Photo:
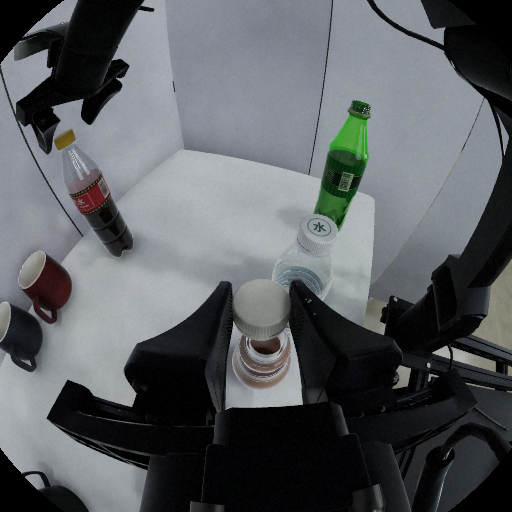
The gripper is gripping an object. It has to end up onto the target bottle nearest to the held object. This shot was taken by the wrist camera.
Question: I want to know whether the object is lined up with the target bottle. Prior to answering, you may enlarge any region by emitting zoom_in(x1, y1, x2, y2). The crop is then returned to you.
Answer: zoom_in(190, 260, 330, 400)
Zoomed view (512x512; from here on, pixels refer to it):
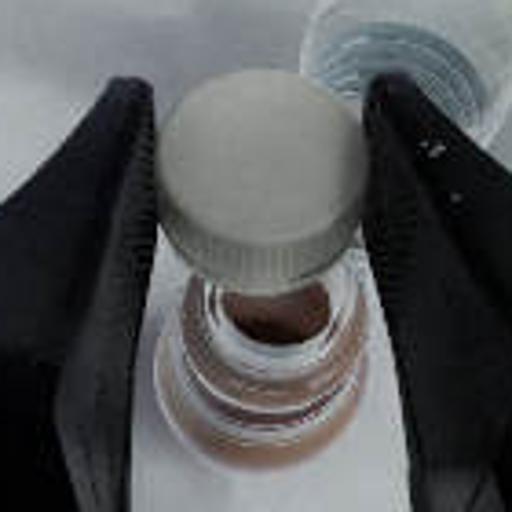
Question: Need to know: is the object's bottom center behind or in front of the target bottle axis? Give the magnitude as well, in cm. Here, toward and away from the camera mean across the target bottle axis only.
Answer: 1.0 cm behind
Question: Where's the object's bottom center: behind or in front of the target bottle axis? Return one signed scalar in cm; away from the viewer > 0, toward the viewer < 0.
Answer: 1.0
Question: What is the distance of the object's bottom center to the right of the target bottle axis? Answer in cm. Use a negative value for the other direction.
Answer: -0.5
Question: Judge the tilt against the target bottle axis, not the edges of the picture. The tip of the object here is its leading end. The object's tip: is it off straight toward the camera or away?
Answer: Toward, by 10°.
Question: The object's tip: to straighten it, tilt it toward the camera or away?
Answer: Away, by 10°.
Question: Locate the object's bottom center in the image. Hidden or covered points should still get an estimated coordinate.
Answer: (259, 204)
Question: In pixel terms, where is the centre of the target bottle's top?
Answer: (281, 284)
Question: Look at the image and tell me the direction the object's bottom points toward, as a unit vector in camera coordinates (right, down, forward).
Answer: [0.00, 0.72, 0.69]
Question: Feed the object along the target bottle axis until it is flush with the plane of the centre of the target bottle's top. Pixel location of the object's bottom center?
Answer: (257, 226)
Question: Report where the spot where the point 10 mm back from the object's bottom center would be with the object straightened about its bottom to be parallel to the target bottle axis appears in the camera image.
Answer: (261, 180)
